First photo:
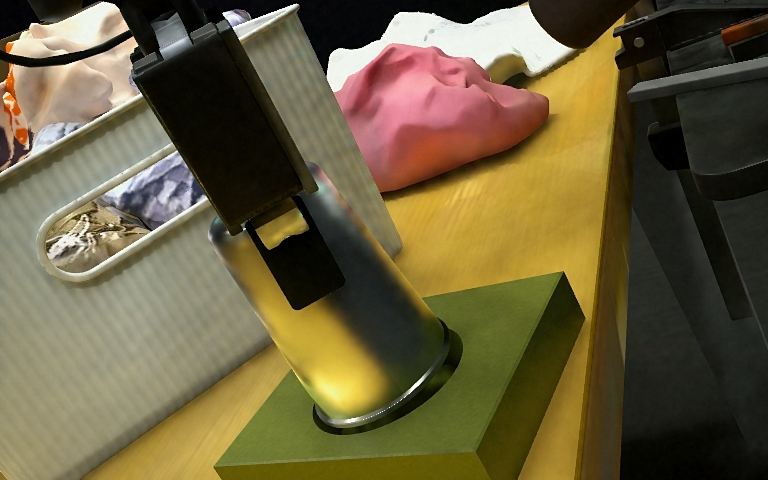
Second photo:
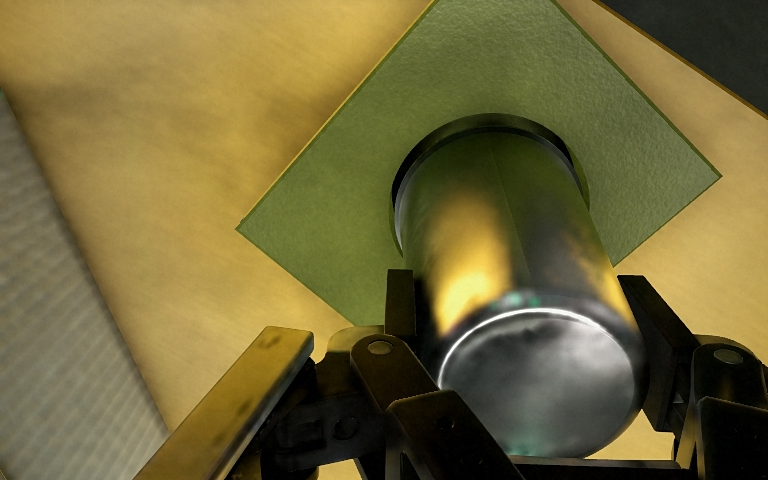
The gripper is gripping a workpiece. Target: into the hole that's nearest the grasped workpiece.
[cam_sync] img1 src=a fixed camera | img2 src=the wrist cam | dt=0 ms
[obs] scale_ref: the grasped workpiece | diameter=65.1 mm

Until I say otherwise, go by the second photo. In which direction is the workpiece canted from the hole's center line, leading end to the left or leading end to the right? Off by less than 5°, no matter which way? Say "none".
none

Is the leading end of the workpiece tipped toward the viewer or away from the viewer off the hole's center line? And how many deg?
5° toward

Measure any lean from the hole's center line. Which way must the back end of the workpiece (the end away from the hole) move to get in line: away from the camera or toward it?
Toward it

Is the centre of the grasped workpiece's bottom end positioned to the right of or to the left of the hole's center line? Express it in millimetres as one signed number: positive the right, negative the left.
-0.2
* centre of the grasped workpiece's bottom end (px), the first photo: (382, 369)
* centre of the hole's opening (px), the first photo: (386, 377)
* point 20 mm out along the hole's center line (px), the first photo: (364, 339)
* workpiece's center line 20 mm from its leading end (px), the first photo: (357, 334)
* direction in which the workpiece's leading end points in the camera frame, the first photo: [0.51, 0.78, 0.36]
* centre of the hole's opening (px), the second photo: (487, 212)
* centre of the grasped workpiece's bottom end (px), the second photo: (487, 215)
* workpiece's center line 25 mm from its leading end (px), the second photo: (497, 249)
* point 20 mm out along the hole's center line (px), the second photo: (493, 233)
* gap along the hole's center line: 3.6 mm
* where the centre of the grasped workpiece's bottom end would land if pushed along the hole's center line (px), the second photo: (487, 212)
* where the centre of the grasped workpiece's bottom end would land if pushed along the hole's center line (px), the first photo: (386, 376)
